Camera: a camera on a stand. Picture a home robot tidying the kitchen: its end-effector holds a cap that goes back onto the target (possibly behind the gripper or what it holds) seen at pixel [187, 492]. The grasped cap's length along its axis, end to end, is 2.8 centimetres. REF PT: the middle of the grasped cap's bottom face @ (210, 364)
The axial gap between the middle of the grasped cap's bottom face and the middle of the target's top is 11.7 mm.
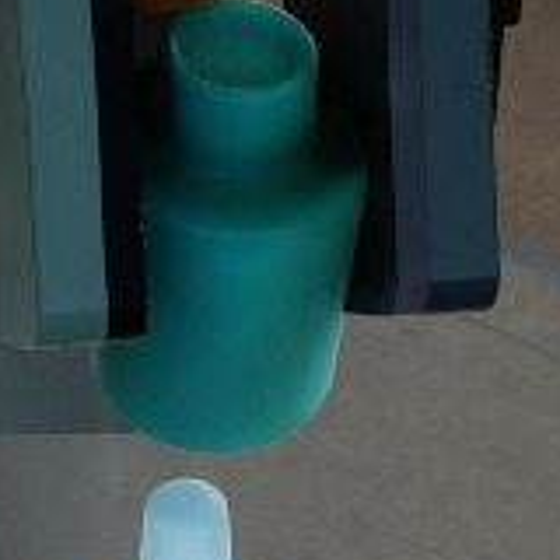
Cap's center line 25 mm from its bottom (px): (236, 78)
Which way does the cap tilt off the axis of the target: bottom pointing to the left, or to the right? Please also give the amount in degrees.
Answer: Left, 2.7°
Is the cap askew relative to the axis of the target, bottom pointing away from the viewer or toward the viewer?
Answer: Away
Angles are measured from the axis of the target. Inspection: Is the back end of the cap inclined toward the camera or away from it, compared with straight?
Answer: The back end is inclined 3.7° toward the camera.
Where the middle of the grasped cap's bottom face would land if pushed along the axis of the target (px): (207, 486)
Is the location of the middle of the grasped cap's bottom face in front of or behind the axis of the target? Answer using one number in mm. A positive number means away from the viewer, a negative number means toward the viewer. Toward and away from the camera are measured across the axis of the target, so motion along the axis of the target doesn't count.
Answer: 1
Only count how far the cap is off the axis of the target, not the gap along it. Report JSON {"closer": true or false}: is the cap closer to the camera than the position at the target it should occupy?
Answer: {"closer": false}
